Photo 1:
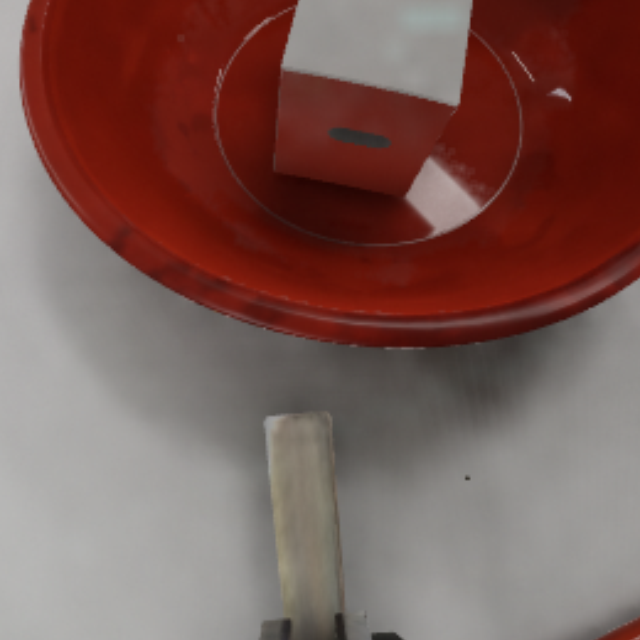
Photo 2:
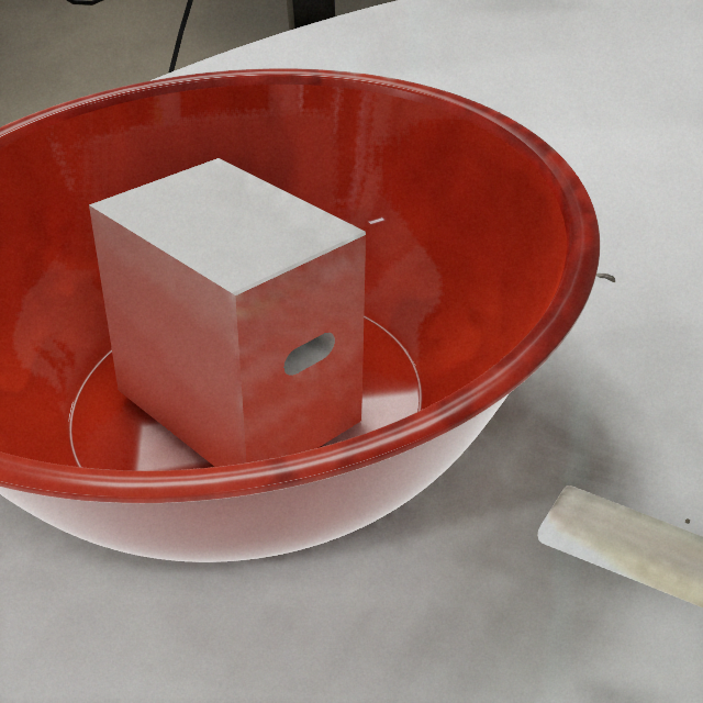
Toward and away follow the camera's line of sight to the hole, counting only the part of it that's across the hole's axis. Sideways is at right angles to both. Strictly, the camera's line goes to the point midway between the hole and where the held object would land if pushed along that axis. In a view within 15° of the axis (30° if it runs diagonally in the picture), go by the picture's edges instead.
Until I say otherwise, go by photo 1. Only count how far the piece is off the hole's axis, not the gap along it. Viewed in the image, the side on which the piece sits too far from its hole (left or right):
Left
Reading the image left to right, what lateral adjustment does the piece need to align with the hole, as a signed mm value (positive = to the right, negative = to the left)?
+3 mm
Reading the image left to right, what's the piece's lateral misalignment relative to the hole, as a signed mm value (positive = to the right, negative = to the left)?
-3 mm
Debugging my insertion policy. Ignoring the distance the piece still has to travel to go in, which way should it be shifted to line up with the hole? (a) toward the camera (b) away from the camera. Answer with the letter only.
b
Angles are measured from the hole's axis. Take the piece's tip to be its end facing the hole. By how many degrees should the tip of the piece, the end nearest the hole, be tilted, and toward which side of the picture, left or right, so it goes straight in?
14.5° to the right
